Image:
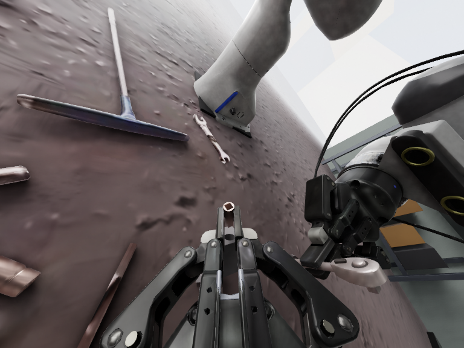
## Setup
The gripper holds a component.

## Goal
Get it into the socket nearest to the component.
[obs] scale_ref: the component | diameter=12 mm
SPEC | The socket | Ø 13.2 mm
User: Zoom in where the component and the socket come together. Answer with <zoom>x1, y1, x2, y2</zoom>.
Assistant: <zoom>170, 170, 270, 270</zoom>
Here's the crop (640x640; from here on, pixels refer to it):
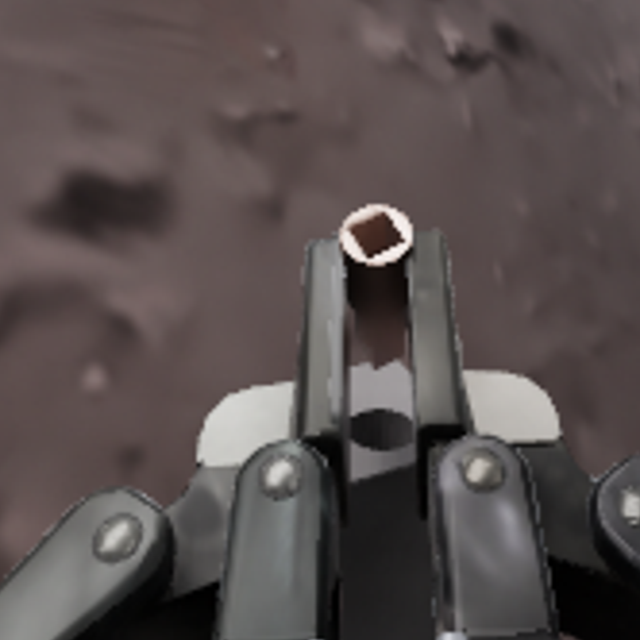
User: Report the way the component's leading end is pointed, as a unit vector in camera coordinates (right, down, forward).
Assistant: [0.01, 0.76, 0.65]
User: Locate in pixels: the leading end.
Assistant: [382, 350]
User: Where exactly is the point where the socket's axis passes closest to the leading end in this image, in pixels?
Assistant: [384, 352]
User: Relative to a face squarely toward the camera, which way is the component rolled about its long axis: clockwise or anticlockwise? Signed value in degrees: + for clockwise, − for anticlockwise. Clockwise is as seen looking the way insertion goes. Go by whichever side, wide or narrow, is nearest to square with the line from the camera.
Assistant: -25
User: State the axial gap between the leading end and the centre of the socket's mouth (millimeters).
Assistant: 14.9
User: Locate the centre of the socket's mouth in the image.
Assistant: [381, 429]
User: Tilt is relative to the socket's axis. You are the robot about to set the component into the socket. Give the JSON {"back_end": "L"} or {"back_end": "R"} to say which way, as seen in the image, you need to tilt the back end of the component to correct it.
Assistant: {"back_end": "R"}
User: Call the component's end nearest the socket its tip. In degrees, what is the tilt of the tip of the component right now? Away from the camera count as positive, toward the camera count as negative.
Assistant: +32°
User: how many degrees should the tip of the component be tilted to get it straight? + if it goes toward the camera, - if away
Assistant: +32°
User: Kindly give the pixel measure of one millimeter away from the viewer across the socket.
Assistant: 3.2
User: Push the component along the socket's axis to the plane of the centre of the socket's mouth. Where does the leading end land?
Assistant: [378, 426]
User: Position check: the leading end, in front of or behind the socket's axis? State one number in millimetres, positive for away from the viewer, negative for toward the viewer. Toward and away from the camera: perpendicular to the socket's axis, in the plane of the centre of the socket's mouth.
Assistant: 0.6
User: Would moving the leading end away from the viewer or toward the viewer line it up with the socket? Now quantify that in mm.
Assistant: 0.6 mm toward
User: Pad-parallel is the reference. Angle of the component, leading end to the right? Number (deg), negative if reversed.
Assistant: 0
